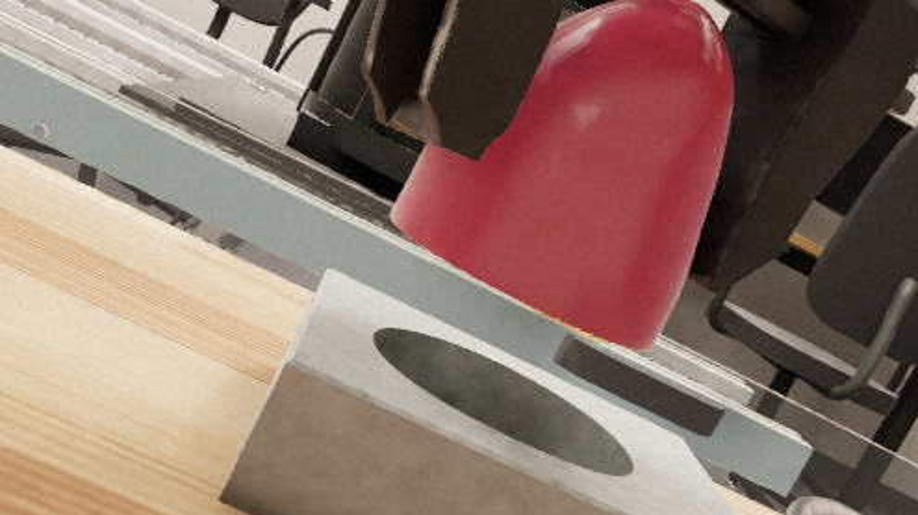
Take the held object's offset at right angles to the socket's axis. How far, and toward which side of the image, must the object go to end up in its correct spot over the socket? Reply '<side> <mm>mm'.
right 5.9mm

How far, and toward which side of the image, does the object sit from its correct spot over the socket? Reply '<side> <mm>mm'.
left 5.9mm

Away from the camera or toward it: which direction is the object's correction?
Away from the camera.

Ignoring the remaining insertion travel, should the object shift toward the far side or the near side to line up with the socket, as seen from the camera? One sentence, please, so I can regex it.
It should shift toward the far side.

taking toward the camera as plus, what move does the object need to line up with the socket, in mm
-2.1 mm
